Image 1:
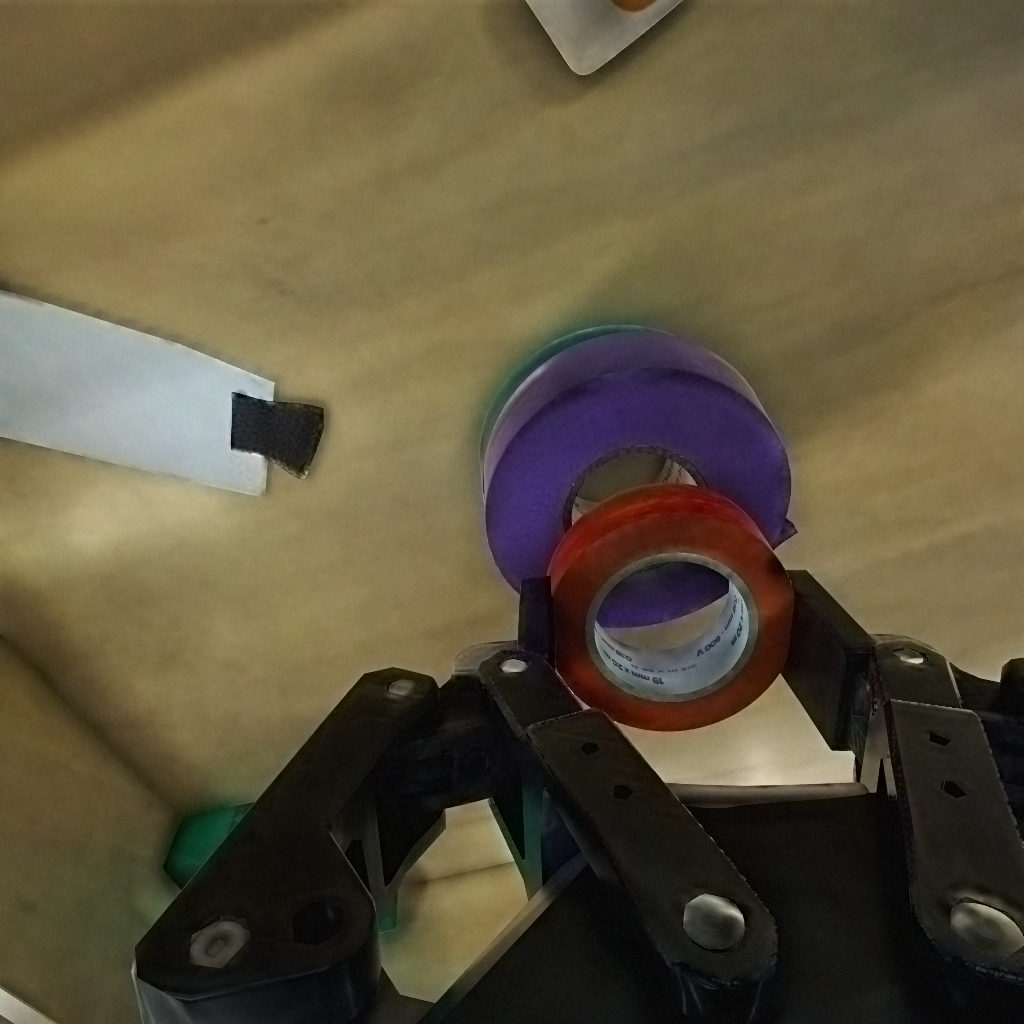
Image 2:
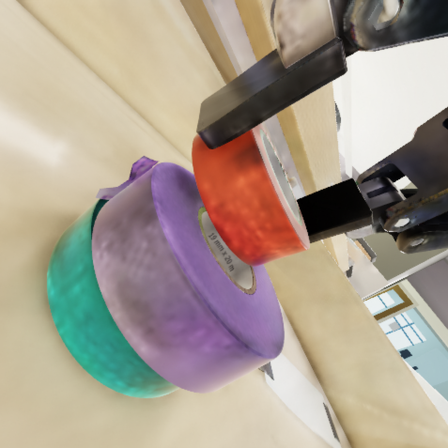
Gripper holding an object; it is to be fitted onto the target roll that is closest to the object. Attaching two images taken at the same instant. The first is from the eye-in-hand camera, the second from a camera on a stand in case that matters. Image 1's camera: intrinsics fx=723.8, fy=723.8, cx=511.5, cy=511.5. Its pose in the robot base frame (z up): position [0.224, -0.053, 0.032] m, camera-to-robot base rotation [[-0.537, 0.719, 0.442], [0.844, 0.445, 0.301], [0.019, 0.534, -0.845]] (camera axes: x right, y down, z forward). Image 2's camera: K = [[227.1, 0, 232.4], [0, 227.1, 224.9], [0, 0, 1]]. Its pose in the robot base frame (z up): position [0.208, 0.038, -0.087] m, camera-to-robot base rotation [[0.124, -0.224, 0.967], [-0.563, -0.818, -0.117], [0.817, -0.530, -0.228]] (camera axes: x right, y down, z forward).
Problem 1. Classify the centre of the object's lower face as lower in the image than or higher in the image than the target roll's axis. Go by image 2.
Higher

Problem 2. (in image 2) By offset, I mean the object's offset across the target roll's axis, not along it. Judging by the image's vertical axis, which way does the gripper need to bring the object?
Down

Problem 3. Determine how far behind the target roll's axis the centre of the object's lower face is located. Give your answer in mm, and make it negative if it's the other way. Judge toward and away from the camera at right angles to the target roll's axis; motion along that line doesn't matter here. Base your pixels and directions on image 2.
9

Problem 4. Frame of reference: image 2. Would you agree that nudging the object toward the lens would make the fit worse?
No

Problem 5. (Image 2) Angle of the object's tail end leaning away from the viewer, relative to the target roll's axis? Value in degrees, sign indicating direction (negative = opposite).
-9

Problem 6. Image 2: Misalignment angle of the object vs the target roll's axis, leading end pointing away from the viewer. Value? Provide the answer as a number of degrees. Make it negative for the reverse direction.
9

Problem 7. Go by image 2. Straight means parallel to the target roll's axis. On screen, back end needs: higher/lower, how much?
Higher, 10°

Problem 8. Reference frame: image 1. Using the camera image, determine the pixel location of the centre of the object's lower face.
(658,589)

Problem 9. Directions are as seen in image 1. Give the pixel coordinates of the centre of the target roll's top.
(635,514)

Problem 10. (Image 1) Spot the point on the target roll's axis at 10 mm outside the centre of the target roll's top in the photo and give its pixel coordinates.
(643,538)

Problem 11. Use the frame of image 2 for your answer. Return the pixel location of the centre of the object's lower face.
(234,200)

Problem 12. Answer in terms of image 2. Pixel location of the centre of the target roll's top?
(230,247)

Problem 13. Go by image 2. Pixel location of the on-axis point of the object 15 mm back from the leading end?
(271,183)

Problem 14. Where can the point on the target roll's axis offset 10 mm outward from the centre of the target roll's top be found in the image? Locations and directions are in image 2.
(254,232)

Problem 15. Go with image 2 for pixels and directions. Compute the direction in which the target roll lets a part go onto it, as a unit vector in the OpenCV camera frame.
[-0.82, 0.53, 0.23]

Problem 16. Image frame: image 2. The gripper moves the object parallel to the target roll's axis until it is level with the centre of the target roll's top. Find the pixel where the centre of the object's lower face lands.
(215,213)

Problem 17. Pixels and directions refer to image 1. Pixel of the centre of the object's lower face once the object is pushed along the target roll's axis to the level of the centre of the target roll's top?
(651,566)
